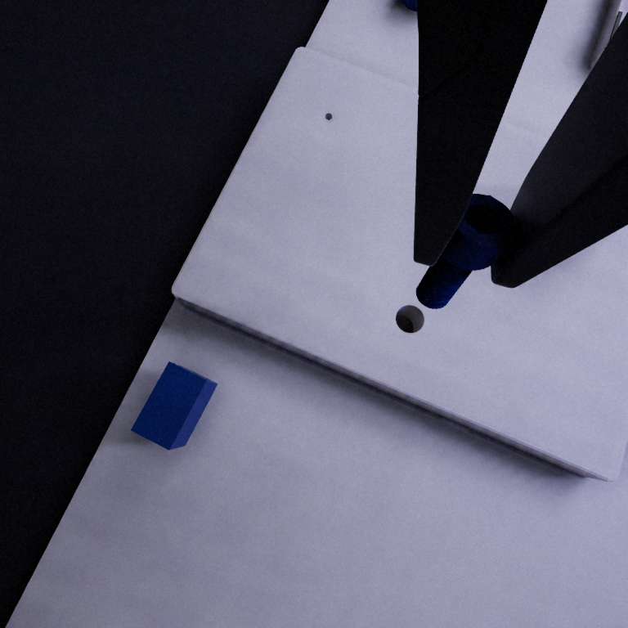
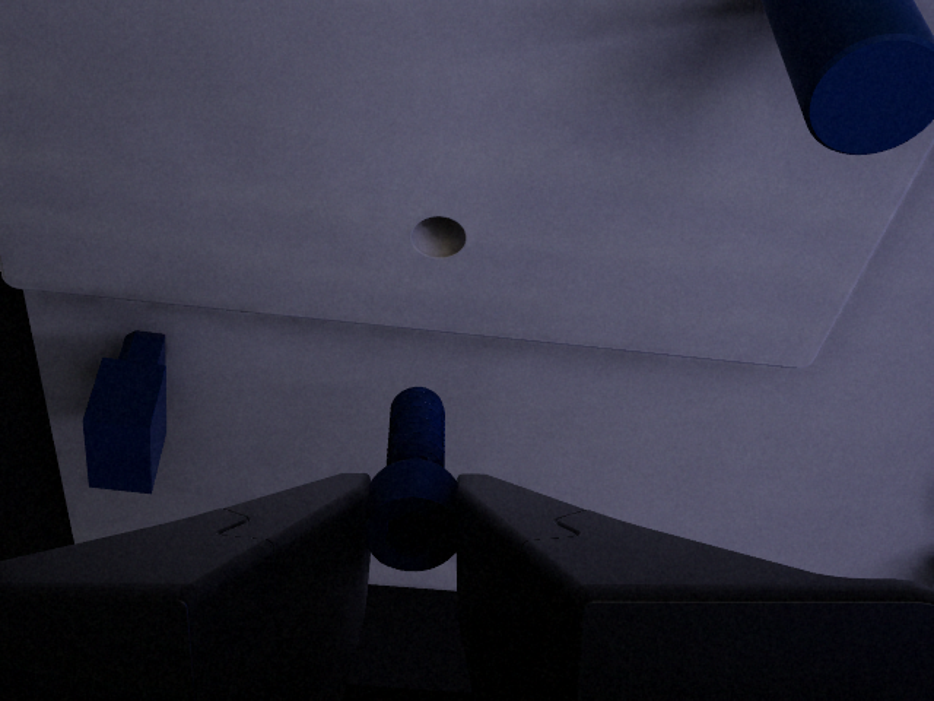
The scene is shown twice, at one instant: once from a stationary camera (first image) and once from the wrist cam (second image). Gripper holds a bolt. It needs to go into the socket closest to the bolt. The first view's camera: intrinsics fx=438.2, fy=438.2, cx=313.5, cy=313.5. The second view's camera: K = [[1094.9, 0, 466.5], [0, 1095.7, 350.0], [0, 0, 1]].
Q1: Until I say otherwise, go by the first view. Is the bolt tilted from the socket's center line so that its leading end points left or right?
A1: left
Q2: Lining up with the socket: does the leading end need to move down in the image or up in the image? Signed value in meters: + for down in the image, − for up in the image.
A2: -0.0019
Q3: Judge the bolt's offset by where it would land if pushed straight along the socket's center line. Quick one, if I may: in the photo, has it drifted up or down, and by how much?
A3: Down, 1.9 mm
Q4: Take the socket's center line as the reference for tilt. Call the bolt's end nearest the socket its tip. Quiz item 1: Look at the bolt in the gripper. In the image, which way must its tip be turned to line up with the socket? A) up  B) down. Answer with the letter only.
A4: A
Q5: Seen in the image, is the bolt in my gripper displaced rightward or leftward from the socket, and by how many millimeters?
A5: Leftward, 3.1 mm
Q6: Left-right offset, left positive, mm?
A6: 3.1 mm
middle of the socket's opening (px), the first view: [409, 319]
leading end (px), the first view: [431, 295]
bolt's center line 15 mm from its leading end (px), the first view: [455, 260]
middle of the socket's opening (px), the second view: [438, 238]
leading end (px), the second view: [417, 409]
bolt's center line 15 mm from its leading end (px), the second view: [415, 471]
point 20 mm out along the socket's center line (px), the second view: [436, 321]
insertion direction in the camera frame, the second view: [0.00, -0.73, 0.69]
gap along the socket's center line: 0.0359 m
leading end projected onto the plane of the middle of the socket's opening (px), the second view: [424, 249]
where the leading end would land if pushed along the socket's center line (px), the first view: [400, 324]
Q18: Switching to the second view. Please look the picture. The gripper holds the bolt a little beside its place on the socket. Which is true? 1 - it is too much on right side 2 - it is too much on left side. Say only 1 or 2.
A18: 2
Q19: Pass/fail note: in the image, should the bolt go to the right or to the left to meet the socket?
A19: To the right
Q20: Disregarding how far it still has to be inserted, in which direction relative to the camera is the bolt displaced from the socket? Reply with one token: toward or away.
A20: away
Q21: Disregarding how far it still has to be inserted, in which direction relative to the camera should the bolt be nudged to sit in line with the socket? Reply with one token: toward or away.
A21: toward
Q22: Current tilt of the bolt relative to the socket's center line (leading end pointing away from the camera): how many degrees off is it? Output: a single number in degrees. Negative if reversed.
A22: 15
